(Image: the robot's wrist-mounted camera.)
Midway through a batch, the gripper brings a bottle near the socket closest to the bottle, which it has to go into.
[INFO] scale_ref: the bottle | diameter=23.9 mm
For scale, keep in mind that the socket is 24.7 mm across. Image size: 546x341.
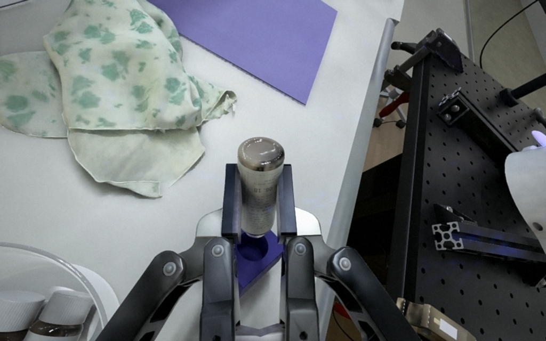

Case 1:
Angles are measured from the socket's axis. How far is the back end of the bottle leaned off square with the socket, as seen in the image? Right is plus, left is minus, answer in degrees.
-10°
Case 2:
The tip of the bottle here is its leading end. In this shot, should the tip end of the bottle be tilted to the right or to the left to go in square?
It should be tilted to the left.
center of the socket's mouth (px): [252, 245]
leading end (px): [255, 227]
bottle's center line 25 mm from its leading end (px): [257, 205]
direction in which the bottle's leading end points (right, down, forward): [-0.09, 0.72, 0.69]
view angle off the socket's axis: 29°
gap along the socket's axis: 23.2 mm
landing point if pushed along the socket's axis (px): [249, 243]
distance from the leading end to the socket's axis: 2.9 mm
